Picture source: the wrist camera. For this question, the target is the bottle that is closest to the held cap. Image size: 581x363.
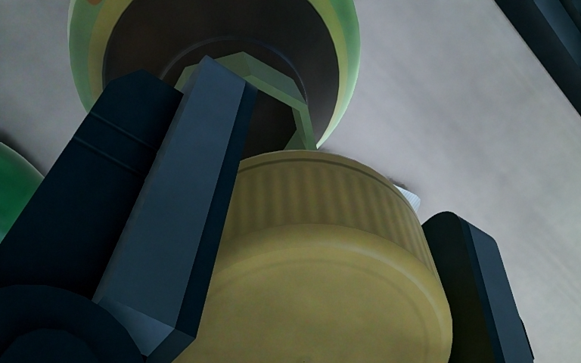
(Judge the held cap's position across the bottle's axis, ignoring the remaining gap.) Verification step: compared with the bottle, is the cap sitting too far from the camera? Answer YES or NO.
YES
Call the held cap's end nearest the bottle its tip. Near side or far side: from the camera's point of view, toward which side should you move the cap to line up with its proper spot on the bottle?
Near side
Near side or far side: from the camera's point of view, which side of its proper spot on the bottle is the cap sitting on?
Far side
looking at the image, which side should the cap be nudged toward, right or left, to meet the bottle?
left
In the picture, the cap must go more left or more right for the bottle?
More left
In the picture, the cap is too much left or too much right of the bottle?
Too much right
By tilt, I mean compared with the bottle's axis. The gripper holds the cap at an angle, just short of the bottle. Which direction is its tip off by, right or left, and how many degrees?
Right, 6.3 degrees
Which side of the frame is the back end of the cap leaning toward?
Left
